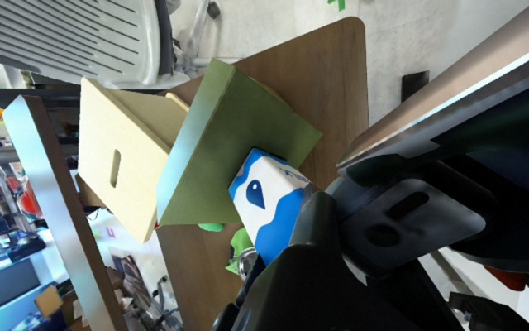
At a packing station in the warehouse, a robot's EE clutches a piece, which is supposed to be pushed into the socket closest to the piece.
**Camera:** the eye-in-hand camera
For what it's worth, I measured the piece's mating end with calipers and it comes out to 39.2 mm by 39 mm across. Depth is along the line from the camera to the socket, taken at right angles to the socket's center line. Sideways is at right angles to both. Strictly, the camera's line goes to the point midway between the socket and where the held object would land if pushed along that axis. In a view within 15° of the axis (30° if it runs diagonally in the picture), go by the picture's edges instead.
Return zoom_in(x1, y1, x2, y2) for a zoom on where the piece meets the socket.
zoom_in(200, 100, 320, 220)
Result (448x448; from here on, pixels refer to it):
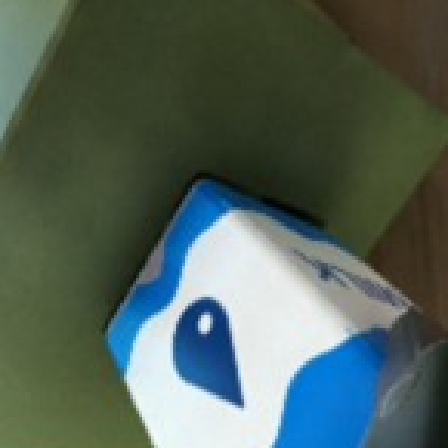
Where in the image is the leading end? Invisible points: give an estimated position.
[218, 281]
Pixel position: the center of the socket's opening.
[220, 275]
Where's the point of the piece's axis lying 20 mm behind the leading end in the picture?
[264, 339]
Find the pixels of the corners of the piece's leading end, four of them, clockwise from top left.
[193, 174], [324, 232], [237, 363], [98, 335]
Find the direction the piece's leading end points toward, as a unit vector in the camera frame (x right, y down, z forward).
[-0.46, -0.50, 0.73]
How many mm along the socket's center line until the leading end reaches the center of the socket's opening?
2.2 mm
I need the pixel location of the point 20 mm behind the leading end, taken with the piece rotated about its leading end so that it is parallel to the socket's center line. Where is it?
[267, 344]
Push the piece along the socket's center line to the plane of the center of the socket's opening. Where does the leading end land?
[213, 275]
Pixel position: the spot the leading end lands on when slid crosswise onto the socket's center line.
[225, 281]
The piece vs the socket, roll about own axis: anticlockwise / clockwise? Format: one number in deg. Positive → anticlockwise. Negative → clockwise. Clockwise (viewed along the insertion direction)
-1
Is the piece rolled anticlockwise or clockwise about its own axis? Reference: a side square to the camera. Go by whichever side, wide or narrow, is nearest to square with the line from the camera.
Anticlockwise
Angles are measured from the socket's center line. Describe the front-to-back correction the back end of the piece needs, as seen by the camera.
Leaning away from the camera
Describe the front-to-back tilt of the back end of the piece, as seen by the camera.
Leaning toward the camera
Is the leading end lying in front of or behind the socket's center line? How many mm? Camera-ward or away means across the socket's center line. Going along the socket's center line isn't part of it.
In front, 1.4 mm
